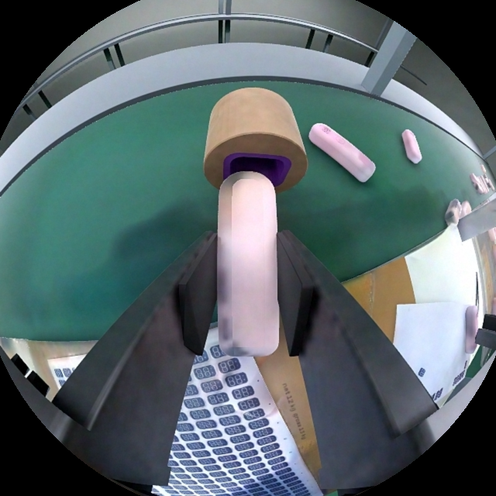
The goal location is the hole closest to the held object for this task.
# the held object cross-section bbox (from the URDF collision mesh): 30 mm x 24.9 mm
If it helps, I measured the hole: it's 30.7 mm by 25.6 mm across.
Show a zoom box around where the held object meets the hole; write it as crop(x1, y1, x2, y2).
crop(110, 100, 390, 380)
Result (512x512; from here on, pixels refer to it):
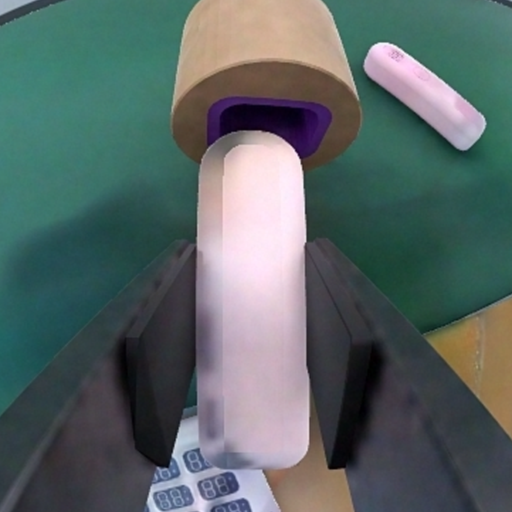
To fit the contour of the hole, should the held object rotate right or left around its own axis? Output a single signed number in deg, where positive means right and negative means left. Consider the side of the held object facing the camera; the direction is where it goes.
6
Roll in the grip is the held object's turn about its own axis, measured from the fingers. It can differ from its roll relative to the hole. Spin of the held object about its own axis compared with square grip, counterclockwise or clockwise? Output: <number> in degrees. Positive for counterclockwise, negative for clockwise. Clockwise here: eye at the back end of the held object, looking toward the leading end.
-2
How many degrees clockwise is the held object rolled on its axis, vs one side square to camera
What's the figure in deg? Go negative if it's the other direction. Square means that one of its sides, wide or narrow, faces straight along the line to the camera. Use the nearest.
1
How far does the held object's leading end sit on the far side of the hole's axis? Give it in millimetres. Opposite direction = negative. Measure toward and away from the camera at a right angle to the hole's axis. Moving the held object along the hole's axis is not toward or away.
1.7
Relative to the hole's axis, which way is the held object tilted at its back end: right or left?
left
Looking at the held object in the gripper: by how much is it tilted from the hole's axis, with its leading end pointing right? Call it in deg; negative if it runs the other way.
2
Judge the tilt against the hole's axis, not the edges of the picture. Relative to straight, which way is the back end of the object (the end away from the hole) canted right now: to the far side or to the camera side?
Far side
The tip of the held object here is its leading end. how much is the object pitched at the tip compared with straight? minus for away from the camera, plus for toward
+6°
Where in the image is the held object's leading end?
x=250, y=143
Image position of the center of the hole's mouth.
x=267, y=131
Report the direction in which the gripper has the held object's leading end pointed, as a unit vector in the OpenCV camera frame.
[-0.01, -0.99, 0.15]
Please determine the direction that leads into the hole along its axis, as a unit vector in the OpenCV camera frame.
[-0.03, -0.97, 0.25]
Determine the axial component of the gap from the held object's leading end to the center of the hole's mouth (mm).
3.0 mm
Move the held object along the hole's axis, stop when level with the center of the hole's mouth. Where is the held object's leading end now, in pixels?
x=250, y=135
